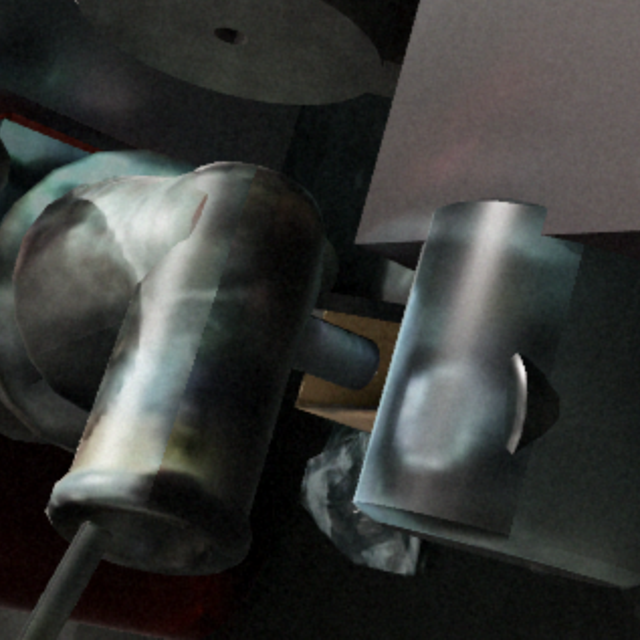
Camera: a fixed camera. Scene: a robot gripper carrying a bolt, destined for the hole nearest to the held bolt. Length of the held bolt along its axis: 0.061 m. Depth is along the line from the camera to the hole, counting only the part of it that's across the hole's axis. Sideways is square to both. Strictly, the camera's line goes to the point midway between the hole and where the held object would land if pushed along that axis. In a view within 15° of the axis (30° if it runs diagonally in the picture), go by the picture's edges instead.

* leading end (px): (100, 526)
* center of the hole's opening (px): (230, 36)
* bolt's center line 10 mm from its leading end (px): (58, 601)
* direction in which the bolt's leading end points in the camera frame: [0.39, -0.84, 0.38]

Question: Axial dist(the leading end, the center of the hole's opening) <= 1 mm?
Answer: no
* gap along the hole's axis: 71.7 mm
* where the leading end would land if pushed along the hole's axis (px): (243, 38)
